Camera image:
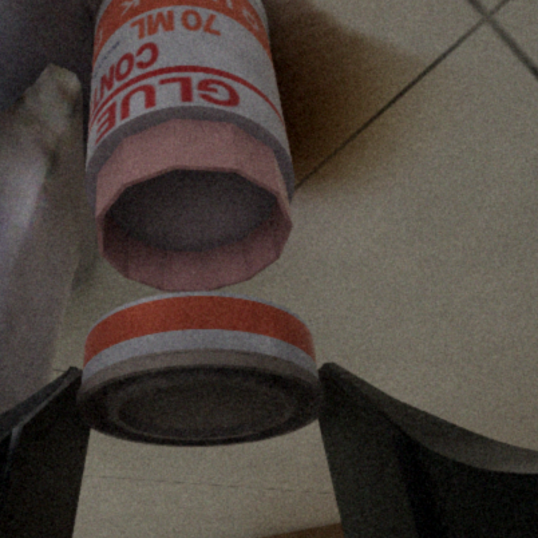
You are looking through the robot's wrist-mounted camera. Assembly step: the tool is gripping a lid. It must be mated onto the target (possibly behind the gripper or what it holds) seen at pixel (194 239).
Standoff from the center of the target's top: 34 mm
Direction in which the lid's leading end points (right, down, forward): [-0.04, -0.90, 0.44]
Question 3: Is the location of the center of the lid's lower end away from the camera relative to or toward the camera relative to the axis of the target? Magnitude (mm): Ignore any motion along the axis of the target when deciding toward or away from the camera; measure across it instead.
Away, 11 mm
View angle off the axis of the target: 51°
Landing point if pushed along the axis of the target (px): (194, 261)
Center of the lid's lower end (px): (200, 351)
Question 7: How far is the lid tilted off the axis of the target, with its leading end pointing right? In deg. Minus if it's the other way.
2
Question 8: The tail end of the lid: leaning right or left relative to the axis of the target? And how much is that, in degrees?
Left, 2°
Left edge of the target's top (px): (96, 245)
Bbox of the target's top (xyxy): [95, 165, 291, 292]
